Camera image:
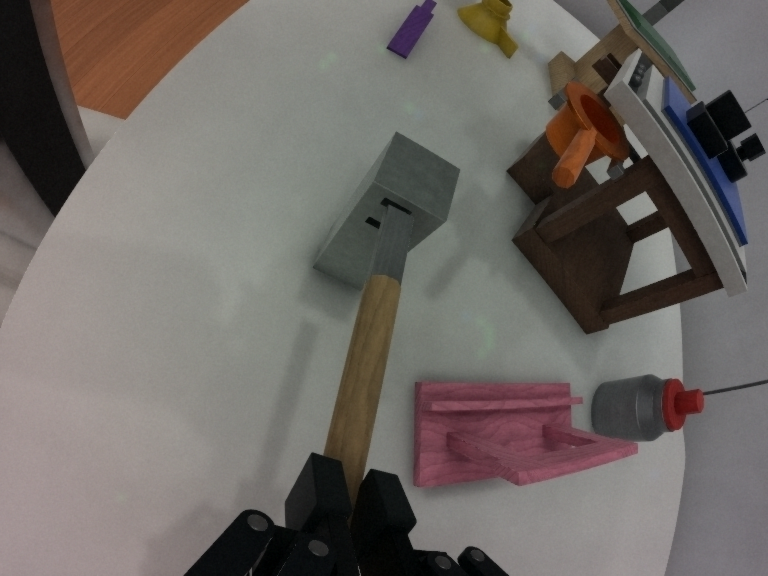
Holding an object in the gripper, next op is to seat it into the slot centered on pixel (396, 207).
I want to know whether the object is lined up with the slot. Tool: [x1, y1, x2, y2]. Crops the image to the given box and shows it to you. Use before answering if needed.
[300, 110, 490, 300]
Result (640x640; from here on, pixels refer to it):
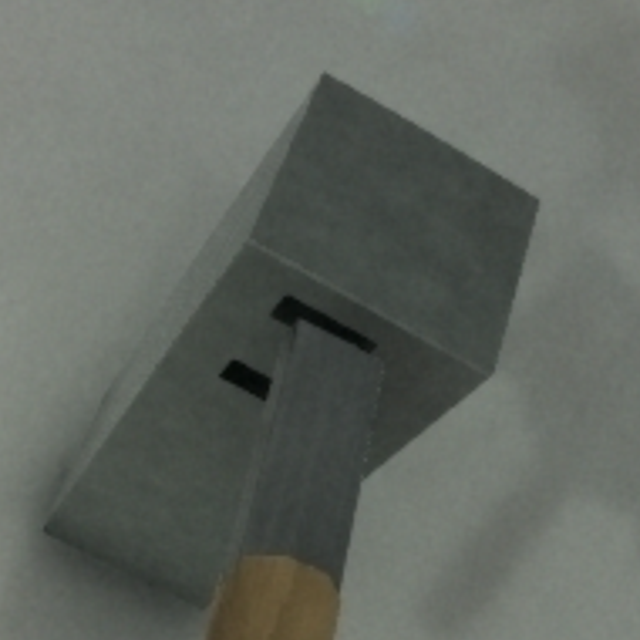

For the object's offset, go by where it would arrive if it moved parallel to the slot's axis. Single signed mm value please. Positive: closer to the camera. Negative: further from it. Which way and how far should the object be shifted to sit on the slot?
-7

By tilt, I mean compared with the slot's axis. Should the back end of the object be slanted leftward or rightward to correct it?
It should be slanted leftward.

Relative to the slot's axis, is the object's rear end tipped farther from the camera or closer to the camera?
closer

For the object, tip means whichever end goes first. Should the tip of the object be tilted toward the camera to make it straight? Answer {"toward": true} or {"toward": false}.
{"toward": true}

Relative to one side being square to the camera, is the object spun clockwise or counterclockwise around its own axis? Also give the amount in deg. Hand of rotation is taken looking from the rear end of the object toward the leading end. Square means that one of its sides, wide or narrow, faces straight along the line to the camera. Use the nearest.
21.8 degrees clockwise

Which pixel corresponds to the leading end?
(334, 347)

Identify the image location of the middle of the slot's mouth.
(323, 329)

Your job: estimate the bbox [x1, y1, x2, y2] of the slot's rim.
[268, 293, 379, 364]

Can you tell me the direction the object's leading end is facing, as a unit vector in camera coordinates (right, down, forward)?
[0.19, -0.85, 0.49]

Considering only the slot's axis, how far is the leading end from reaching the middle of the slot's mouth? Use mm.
7 mm

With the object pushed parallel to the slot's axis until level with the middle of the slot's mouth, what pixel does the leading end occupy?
(353, 296)
